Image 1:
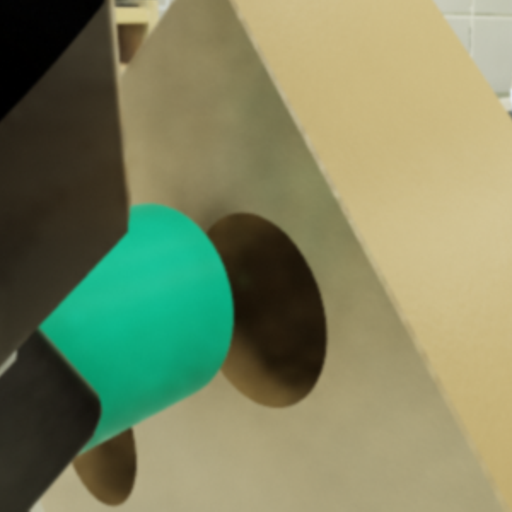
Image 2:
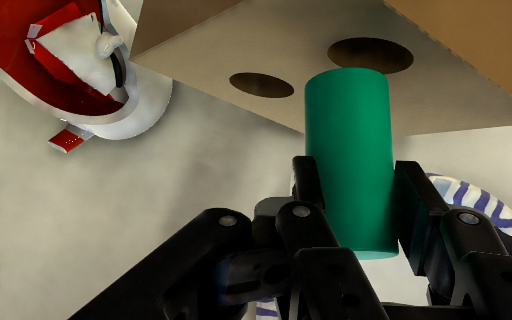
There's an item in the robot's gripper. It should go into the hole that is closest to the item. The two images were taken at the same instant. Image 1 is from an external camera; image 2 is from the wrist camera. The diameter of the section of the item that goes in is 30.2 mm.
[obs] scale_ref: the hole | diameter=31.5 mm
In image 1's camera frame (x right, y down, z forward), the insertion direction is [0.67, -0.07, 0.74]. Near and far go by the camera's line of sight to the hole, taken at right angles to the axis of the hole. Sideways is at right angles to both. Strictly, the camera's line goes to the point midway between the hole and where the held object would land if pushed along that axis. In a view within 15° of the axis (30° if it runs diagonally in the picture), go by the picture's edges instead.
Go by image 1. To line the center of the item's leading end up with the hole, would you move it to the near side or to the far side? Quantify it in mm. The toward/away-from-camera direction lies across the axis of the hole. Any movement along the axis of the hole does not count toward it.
near side, 4 mm
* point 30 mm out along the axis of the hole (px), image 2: [358, 133]
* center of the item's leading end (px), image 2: [345, 85]
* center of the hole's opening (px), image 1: [254, 309]
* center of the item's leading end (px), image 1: [158, 299]
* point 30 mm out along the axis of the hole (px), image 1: [83, 374]
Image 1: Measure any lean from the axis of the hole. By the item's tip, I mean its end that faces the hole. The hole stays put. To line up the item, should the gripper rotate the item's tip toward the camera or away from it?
Rotate the tip 11.1° toward the camera.
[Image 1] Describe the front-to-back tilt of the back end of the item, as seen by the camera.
Leaning toward the camera
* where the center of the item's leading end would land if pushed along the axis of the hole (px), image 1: [226, 276]
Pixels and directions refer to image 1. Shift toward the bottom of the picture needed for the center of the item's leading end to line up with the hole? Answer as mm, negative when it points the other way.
6
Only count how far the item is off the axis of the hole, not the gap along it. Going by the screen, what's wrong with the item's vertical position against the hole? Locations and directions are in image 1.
It's high
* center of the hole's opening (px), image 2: [369, 57]
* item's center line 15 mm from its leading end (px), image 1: [79, 328]
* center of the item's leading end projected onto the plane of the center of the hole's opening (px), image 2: [351, 51]
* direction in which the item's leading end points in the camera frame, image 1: [0.52, -0.03, 0.85]
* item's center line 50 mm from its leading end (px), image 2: [351, 222]
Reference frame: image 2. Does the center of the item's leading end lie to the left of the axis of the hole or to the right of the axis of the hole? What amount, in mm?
left, 7 mm
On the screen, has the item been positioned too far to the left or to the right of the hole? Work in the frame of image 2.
It has been positioned too far to the left.
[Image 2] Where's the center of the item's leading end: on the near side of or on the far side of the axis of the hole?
near side
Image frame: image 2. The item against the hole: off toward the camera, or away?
toward the camera
